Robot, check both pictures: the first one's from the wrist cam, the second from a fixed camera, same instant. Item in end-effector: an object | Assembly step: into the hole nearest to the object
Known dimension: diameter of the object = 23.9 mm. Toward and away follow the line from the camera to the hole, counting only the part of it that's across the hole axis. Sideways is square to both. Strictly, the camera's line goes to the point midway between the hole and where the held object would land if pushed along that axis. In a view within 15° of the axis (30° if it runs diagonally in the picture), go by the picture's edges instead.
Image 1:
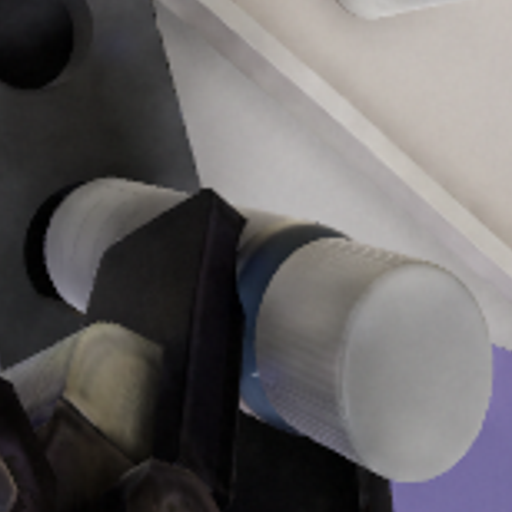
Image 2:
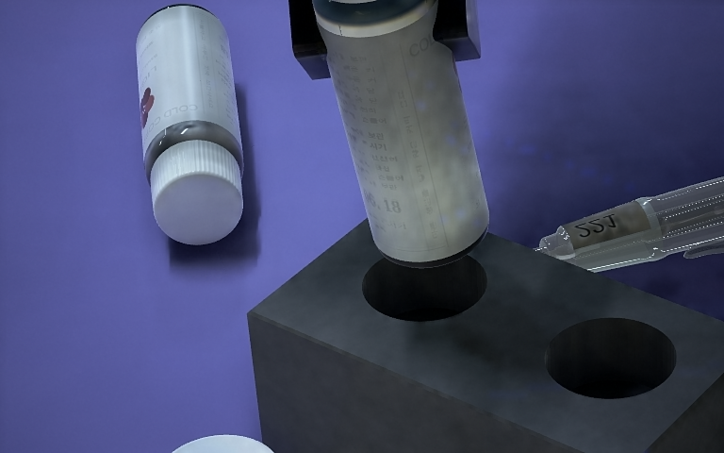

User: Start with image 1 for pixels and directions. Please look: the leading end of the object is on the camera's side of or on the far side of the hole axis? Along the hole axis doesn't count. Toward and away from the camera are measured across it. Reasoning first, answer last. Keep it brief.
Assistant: Image 1: leading end at (101, 242), hole at (87, 247)
Image 2: leading end at (433, 234), hole at (424, 283)
Let g be the gap along the axis, d the offset away from image 1's camera, and s the offset downward in image 1
s ≈ -2.0 mm
In image 1 it looks 1.8 mm out along the axis: 0.3 g + 0.95 d + 0.02 s = 1.8
In image 2 it looks 9.7 mm out along the axis: 0.81 g - 0.08 d + 0.58 s = 9.7
Solving: g = 13.2 mm, d = -2.2 mm
Final answer: camera's side
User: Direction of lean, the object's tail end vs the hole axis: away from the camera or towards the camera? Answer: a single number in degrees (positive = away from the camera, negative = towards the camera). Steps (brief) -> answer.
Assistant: If it were straight, the object would be seen about 18° from end-on
It's seen about 26° from end-on
Its tail end leans 26 - 18 = 8° away from the camera, so its leading end points towards the camera
Final answer: 8
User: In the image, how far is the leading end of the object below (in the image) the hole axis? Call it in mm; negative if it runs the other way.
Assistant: -2.0
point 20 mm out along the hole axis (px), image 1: (117, 264)
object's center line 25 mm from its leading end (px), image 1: (166, 268)
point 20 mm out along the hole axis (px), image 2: (418, 203)
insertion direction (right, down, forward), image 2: [0.07, 0.82, 0.57]
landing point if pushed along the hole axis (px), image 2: (437, 287)
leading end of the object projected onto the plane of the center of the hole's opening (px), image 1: (82, 233)
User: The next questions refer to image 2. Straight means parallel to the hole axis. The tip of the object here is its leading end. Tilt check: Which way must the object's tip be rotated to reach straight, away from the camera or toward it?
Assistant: The tip must be rotated 3° toward the camera.
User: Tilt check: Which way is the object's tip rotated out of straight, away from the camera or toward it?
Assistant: The tip is rotated 3° away from the camera.
